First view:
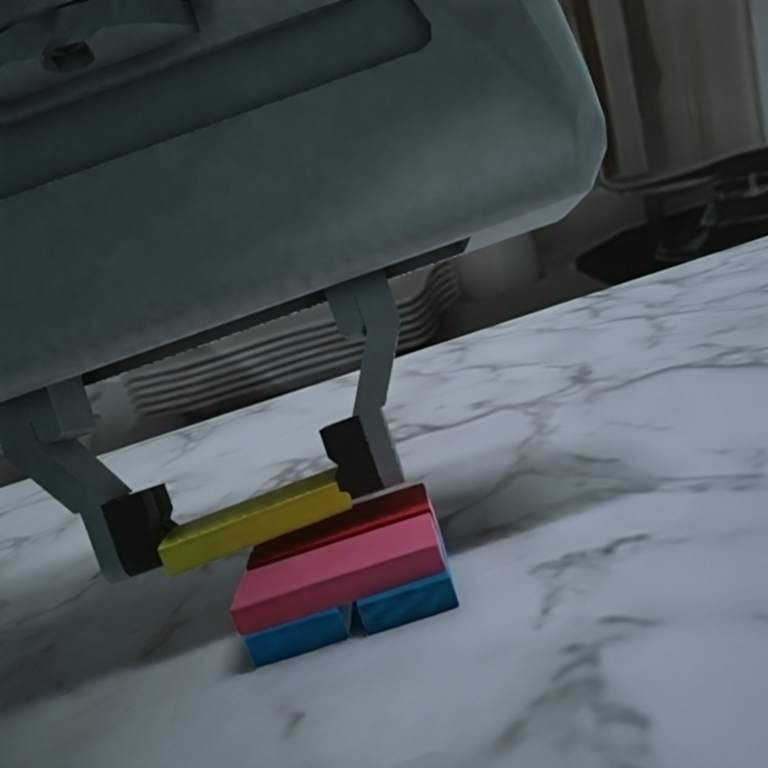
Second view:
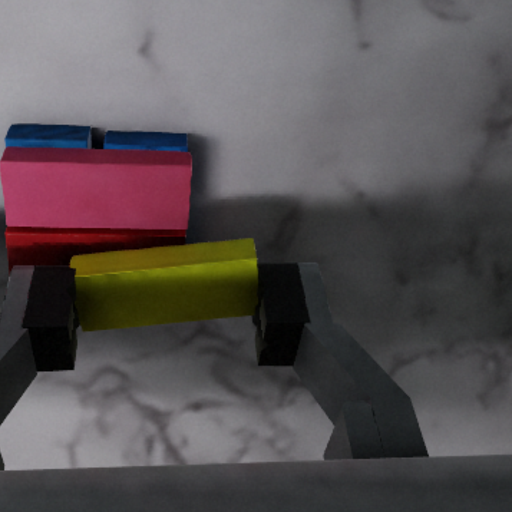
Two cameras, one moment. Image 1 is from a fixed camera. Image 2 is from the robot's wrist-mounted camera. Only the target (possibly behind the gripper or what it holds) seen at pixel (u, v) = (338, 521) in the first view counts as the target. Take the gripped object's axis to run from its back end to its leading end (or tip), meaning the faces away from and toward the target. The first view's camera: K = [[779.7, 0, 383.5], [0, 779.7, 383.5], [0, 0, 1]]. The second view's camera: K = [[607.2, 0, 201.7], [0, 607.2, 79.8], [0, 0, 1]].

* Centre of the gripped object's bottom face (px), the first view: (263, 532)
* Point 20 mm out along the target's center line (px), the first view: (310, 441)
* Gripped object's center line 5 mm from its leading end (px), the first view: (256, 512)
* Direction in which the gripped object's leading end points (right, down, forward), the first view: [0.33, 0.94, 0.09]
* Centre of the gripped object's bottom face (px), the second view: (166, 274)
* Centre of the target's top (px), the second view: (96, 265)
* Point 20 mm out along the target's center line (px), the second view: (86, 332)
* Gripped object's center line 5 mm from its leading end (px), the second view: (166, 290)
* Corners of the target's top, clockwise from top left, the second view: (3, 232), (186, 235), (183, 295), (10, 293)
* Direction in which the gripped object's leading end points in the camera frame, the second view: [-0.06, -0.52, 0.85]
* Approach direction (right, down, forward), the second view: [-0.04, -0.46, 0.89]
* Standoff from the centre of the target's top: 3.3 mm
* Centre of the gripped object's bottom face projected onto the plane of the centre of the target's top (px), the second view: (166, 264)
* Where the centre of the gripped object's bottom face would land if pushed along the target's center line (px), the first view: (268, 545)
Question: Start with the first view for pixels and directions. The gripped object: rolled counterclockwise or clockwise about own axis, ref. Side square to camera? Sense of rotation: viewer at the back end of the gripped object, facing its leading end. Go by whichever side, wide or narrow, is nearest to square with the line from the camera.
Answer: Clockwise
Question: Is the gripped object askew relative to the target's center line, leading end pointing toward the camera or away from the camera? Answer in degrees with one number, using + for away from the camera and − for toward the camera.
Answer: -4
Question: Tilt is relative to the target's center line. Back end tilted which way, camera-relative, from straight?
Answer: Away from the camera.
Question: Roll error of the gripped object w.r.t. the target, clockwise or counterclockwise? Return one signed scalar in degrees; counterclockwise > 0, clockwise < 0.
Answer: 8
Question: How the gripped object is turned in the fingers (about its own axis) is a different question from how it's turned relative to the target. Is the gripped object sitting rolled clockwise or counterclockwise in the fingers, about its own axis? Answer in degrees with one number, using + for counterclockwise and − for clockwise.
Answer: 7
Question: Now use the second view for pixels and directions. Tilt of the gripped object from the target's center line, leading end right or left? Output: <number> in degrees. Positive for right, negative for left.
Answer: -1
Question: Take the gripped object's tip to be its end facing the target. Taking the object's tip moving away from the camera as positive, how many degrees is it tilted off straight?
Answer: -4°
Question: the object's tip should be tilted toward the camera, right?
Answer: no
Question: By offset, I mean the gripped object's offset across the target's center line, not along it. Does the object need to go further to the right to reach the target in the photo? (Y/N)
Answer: N
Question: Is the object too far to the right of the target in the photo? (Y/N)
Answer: Y
